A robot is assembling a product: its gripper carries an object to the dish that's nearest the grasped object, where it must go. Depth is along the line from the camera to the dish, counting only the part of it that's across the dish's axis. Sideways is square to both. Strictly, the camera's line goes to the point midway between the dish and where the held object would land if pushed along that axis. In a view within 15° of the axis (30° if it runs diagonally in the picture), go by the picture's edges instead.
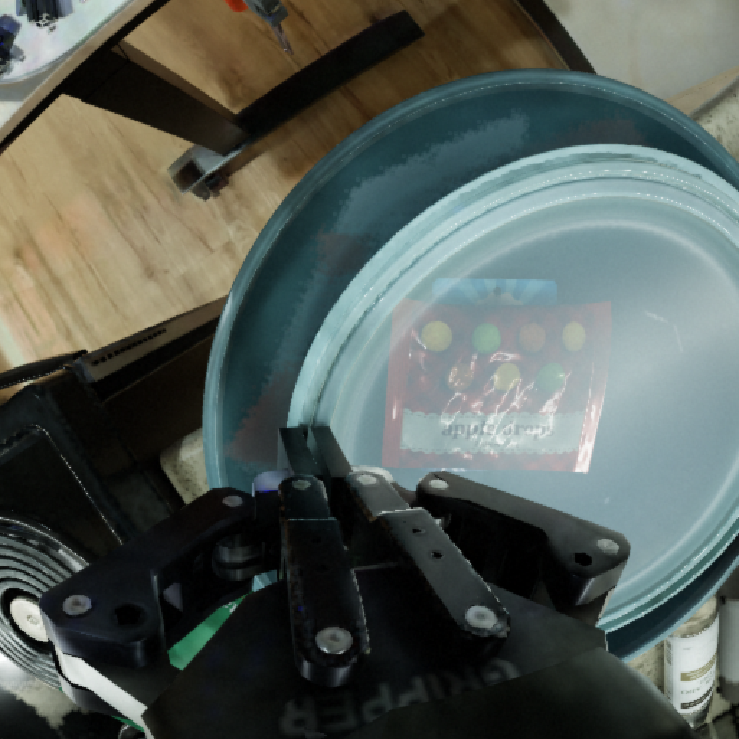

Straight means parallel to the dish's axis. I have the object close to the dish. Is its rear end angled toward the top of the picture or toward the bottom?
Bottom
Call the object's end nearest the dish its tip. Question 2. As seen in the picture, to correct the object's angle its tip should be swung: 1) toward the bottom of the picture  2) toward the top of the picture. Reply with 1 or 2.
1
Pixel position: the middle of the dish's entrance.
[554, 455]
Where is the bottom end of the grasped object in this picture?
[565, 472]
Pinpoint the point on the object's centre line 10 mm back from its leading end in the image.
[572, 488]
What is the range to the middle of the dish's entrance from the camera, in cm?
21.9 cm
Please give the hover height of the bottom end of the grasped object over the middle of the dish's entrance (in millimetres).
15.0
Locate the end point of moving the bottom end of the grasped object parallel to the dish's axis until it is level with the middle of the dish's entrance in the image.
[554, 455]
